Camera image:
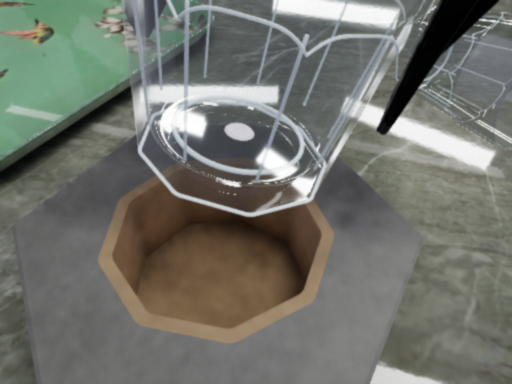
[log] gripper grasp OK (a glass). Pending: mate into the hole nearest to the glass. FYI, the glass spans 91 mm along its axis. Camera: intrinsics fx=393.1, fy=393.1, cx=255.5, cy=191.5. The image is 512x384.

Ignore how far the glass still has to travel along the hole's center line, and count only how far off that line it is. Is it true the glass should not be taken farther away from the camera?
Yes
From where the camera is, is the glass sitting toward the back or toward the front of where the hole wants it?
back
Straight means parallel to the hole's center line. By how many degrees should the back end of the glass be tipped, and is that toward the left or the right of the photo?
11°, toward the left.
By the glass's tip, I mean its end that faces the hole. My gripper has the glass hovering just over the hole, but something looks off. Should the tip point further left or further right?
Further right.
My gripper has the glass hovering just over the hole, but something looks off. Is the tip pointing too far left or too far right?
Too far left.
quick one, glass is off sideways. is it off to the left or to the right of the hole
to the right
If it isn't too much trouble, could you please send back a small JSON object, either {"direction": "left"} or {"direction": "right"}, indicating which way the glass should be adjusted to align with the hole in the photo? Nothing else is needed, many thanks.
{"direction": "left"}
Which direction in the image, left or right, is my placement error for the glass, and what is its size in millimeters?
Right, 6.9 mm
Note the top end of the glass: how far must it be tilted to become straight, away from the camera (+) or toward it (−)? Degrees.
-4°
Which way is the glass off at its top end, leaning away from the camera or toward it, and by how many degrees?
Away from the camera, 4°
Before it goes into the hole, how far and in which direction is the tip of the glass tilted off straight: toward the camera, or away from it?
4° toward the camera
